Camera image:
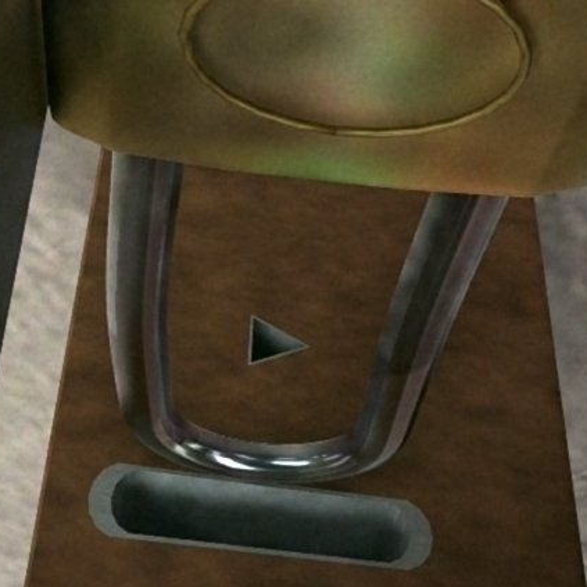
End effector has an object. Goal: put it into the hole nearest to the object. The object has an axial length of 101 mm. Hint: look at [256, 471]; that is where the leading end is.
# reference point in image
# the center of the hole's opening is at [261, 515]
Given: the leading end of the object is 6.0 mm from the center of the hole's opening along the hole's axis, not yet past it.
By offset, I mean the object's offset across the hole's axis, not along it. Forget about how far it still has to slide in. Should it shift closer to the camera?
Yes
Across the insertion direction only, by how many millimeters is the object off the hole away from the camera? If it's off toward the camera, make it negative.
+1.6 mm
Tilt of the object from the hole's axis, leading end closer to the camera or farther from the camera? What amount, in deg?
16 deg farther
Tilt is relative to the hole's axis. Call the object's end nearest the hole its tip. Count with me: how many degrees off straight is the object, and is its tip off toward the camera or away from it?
16 degrees, away from the camera.
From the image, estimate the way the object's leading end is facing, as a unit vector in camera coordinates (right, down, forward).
[-0.06, 0.42, 0.90]
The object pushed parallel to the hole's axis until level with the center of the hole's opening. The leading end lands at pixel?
[249, 501]
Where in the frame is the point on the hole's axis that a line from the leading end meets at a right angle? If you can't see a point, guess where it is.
[268, 485]
